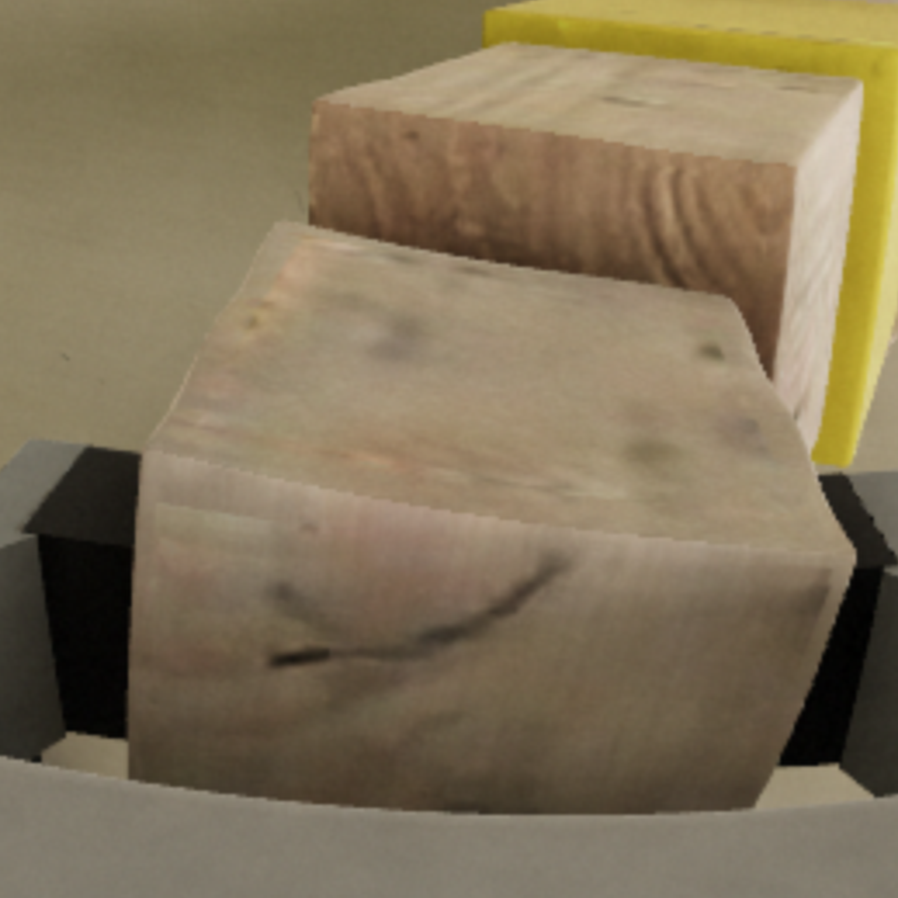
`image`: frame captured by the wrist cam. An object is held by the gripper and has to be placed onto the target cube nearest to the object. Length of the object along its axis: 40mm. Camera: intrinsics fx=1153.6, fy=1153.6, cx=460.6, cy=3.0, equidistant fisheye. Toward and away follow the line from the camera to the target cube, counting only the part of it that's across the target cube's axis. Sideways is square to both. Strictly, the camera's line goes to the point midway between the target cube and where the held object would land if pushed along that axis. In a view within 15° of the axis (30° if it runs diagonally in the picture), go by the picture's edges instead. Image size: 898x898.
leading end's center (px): [467, 458]
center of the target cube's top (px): [519, 374]
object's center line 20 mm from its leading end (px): [460, 588]
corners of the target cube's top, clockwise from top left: [306, 94], [801, 161], [733, 640], [306, 519]
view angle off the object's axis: 30.3°
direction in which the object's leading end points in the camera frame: [0.03, -0.13, 0.99]
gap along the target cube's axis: 12 mm
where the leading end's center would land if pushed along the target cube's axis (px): [519, 409]

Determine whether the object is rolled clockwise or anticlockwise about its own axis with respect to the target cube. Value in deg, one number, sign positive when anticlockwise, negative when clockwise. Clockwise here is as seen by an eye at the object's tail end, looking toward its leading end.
-7.8

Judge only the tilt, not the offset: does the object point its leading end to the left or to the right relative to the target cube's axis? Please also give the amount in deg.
19.8° left

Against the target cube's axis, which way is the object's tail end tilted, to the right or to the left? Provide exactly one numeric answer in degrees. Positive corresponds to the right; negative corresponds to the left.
19.8

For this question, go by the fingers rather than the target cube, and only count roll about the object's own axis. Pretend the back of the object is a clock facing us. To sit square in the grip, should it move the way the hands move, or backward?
It should move backward, 8.3°.

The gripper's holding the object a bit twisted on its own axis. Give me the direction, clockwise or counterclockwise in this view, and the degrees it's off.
Clockwise, 8.3°

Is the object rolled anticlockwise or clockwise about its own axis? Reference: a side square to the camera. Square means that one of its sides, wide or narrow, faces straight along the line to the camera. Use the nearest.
clockwise

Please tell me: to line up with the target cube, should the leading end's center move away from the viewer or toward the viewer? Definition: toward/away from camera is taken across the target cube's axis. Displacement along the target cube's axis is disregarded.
toward

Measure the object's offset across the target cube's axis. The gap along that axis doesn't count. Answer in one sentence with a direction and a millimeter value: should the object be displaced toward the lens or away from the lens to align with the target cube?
It should be displaced 3 mm toward the lens.
